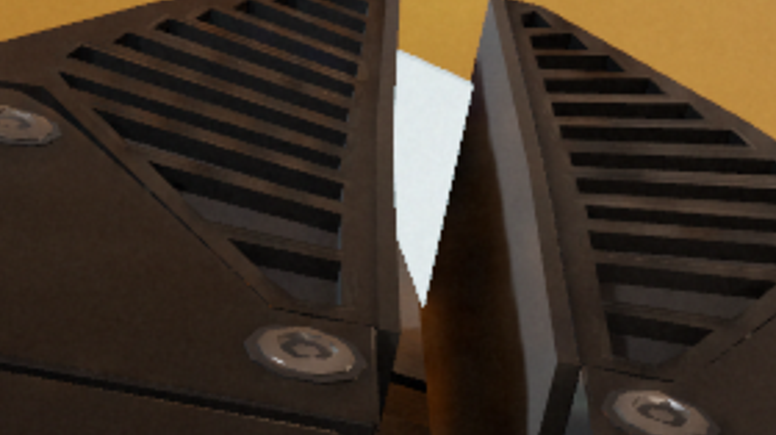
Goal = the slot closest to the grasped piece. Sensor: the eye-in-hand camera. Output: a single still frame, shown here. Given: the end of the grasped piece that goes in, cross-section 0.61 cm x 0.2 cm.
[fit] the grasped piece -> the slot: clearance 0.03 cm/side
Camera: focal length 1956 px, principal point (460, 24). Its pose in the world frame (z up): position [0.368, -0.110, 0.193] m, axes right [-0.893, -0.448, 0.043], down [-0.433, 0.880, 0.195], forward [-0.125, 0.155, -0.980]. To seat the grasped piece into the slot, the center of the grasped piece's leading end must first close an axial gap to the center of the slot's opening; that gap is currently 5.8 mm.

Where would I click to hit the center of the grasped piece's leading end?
(429, 317)
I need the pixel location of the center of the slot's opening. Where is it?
(403, 380)
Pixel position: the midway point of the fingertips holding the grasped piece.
(410, 149)
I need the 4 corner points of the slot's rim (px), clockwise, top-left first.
(364, 363), (442, 386), (443, 398), (364, 374)
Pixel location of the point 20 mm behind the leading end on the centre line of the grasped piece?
(406, 79)
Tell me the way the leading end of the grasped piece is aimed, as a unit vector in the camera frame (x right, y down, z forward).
[0.09, 0.97, 0.22]
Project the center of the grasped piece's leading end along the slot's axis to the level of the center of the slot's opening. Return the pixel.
(407, 381)
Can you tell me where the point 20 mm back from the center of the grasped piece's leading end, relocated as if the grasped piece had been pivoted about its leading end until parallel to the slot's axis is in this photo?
(506, 89)
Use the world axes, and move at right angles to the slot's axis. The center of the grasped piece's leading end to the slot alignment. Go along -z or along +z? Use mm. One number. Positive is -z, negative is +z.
0
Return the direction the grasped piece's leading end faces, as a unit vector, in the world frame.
[-0.52, 0.85, -0.02]
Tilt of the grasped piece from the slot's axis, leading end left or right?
Right
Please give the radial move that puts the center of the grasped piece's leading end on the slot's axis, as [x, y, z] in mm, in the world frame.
[0.3, 0.0, 0.0]
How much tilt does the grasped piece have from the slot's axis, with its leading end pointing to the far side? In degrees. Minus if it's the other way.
4
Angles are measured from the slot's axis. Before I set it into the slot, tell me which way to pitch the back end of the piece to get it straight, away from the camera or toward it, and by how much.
Away from the camera by 4°
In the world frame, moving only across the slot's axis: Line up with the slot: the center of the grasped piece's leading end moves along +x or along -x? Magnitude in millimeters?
0 mm
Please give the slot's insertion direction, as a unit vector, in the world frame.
[-0.15, 0.99, 0.00]
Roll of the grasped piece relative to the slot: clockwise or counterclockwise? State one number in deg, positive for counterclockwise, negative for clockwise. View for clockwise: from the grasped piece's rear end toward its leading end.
1
